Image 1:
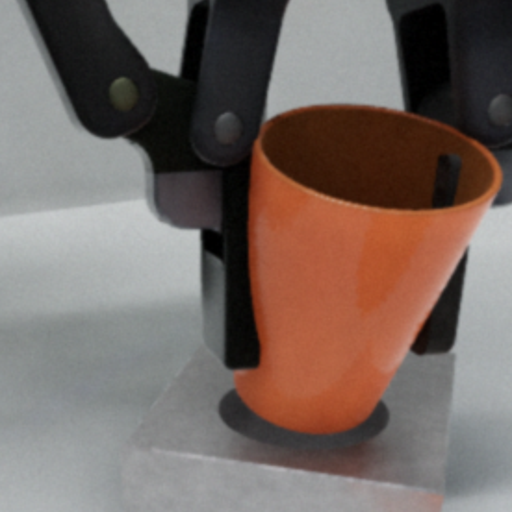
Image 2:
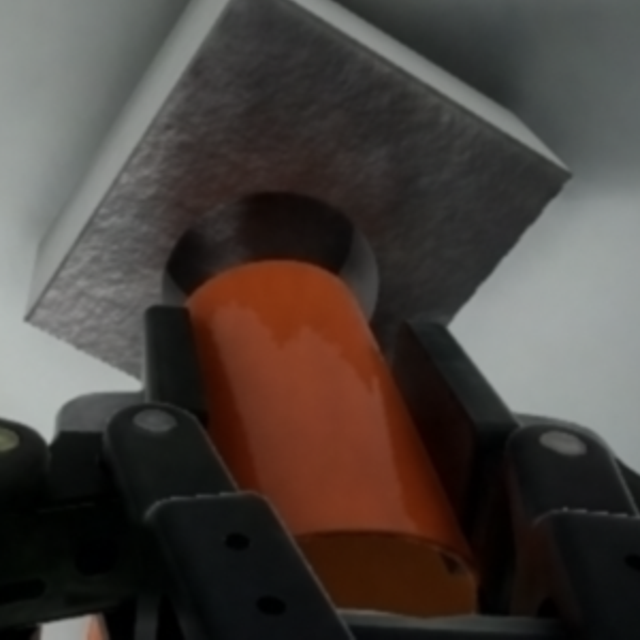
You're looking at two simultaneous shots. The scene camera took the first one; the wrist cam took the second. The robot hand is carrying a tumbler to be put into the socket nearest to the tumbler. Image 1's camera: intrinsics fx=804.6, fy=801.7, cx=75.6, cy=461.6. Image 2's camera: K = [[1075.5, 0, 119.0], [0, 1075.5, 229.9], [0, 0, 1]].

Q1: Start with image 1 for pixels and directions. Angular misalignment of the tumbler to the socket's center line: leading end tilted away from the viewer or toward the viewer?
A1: Away
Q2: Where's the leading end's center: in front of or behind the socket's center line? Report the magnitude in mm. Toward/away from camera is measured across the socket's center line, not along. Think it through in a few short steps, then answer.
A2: Image 1: leading end at (303, 387), socket at (301, 409)
Image 2: leading end at (265, 324), socket at (269, 291)
Let g be the gap along the axis, d the offset away from image 1's camera, and s the offset to the right in image 1
s ≈ -0.1 mm
In image 1 it looks 4.8 mm out along the axis: 0.9 g + 0.44 d = 4.8
In image 2 it looks 5.2 mm out along the axis: 0.48 g - 0.69 d + 0.54 s = 5.2
Solving: g = 6.8 mm, d = -2.9 mm
Answer: 2.9 mm in front
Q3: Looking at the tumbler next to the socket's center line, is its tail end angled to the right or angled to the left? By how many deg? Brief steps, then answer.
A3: Leading end at (303, 387)
50 mm back along its center line: (371, 167)
If it were straight, that would be at (323, 143)
The difference has a component of 48.5 px to the right
At about 5.86 px/mm, that's 48.5 / 5.86 = 8.3 mm
Its tail end leans asin(8.3 / 50) = 10° that way, so its leading end points to the left
Answer: 10° right
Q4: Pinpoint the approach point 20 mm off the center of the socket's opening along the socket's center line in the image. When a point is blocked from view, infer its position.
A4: (308, 324)
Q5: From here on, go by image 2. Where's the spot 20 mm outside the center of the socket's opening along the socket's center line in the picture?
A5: (284, 352)
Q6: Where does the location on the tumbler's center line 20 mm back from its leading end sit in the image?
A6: (285, 419)
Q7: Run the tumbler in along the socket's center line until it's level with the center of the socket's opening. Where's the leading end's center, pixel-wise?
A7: (261, 304)
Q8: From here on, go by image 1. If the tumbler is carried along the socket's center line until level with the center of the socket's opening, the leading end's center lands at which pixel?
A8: (301, 415)
